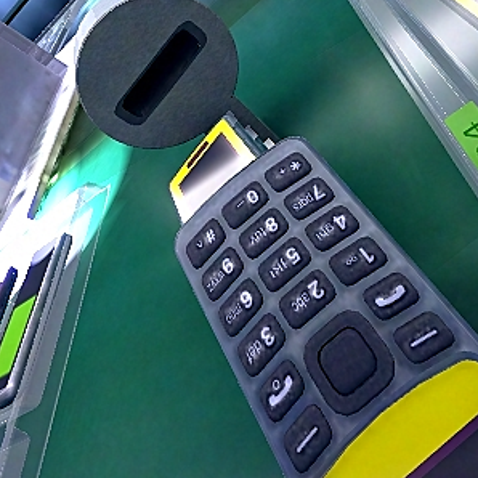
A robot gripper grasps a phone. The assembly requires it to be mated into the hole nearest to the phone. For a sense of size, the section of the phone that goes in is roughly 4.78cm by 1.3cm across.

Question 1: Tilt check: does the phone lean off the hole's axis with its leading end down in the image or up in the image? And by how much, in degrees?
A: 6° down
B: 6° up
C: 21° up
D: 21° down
C
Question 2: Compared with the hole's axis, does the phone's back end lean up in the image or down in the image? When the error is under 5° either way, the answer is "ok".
Down
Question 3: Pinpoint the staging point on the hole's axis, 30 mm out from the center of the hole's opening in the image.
(174, 94)
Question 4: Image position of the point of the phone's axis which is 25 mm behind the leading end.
(283, 254)
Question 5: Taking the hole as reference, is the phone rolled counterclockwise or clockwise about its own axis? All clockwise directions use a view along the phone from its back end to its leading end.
Clockwise
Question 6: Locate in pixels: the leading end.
(235, 183)
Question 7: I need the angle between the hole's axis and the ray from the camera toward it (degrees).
20
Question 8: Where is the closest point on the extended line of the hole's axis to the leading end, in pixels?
(233, 183)
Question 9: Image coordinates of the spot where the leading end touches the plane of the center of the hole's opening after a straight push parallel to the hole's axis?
(162, 74)
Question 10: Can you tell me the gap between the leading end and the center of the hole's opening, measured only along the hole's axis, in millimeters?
109.9
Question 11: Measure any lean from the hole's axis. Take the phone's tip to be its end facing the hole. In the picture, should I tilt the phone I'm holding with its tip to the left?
No
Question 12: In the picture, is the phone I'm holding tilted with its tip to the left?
Yes
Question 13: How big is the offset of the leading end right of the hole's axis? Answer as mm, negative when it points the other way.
0.5
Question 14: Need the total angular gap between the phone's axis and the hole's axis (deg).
24
